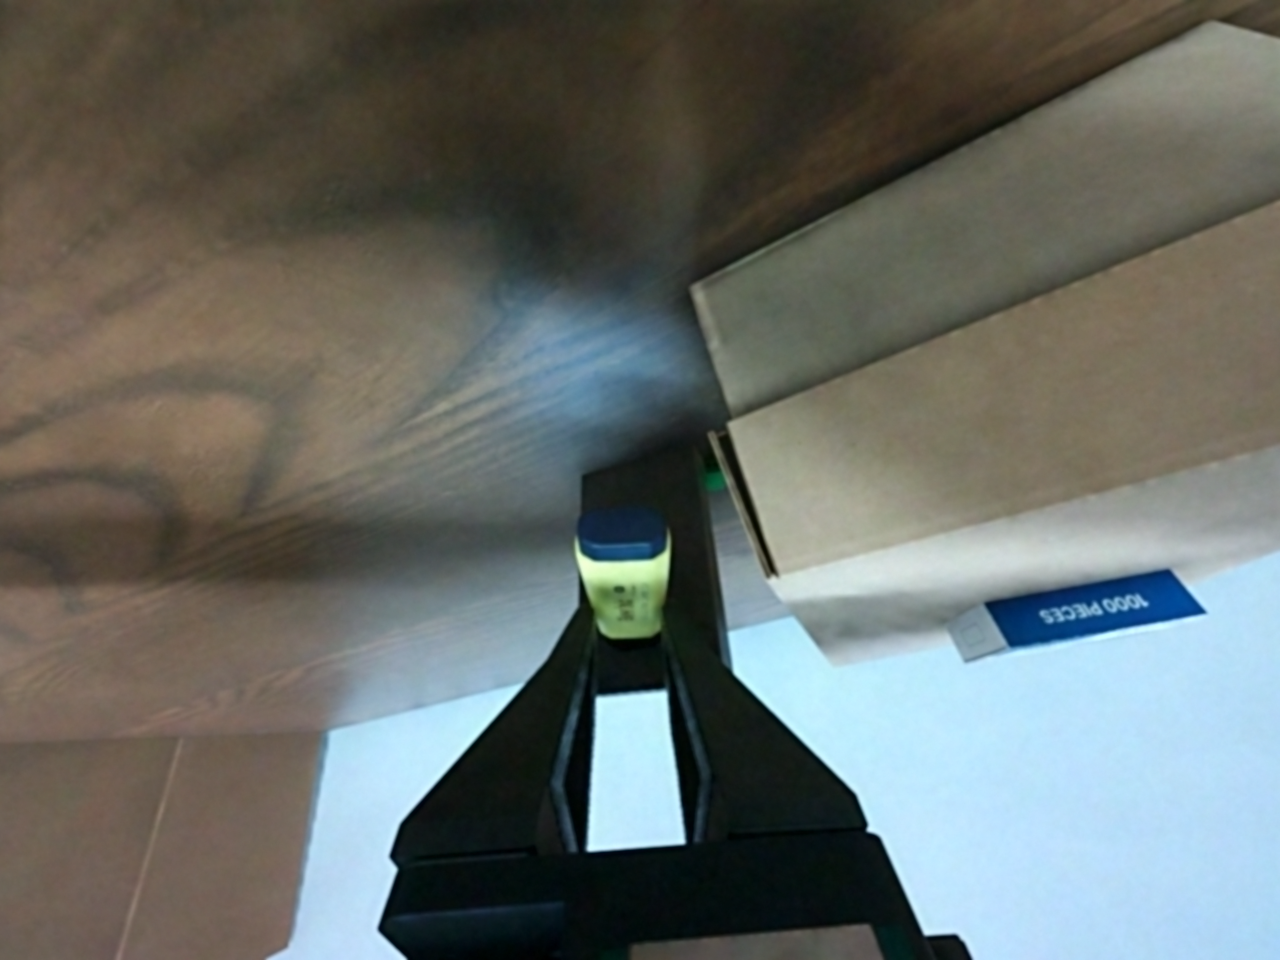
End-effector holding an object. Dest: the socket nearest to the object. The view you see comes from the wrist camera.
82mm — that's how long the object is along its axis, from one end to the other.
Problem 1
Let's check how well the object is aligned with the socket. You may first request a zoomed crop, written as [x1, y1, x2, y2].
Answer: [360, 410, 720, 770]
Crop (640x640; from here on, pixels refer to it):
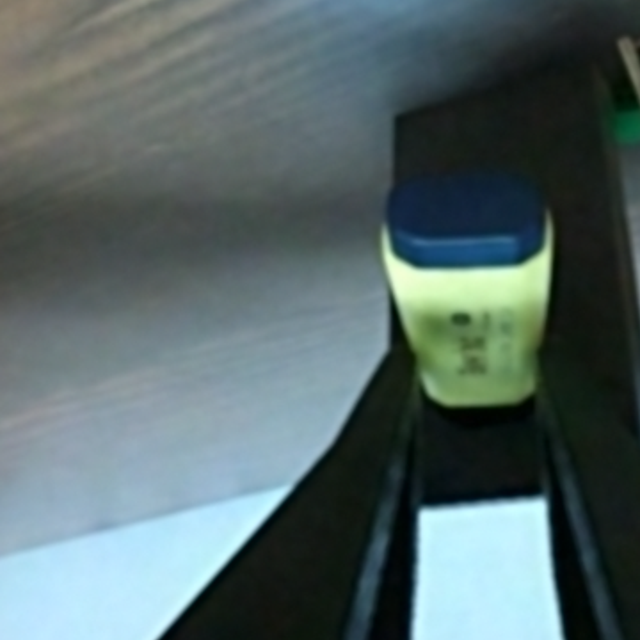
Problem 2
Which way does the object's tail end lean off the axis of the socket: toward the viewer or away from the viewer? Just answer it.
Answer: Toward
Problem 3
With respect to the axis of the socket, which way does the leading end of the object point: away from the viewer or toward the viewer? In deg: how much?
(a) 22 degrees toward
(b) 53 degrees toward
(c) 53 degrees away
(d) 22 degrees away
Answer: d
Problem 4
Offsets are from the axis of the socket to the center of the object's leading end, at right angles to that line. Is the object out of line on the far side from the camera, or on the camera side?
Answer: On the camera side, 3 mm.
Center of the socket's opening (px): (488, 388)
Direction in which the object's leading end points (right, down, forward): [0.00, 0.53, 0.85]
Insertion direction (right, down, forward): [0.42, 0.44, 0.79]
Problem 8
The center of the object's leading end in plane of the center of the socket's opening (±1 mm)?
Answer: No
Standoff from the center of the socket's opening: 11 mm
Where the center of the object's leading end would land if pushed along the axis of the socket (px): (501, 381)
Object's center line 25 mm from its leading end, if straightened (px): (423, 348)
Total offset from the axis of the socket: 4 mm
